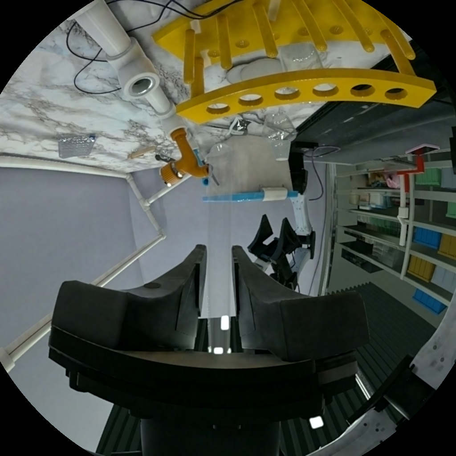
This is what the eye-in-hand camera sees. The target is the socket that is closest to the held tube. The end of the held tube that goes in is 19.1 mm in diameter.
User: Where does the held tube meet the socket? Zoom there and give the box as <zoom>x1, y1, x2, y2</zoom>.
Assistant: <zoom>130, 80, 270, 220</zoom>
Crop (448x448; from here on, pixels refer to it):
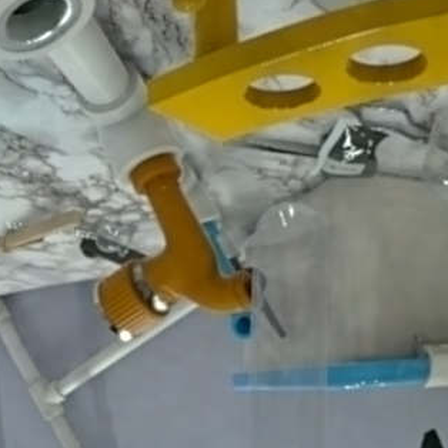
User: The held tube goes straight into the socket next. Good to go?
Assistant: No. Tilt the held tube's rear end 5° right and 12° away from the camera, pivoting on its leading end. Then guide it straight in.
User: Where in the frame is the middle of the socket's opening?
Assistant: x=282, y=93
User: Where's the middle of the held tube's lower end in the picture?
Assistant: x=291, y=206
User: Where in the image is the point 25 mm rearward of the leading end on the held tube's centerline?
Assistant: x=289, y=289
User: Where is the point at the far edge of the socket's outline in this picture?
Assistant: x=283, y=109
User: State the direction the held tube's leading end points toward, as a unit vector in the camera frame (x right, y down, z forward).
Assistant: [0.01, -1.00, 0.03]
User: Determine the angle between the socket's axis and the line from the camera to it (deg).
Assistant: 63°
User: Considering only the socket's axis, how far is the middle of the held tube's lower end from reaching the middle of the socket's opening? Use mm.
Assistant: 36.1 mm
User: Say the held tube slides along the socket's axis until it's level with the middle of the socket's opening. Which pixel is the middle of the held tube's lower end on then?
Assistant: x=284, y=93
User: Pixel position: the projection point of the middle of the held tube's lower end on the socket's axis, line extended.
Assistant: x=290, y=206
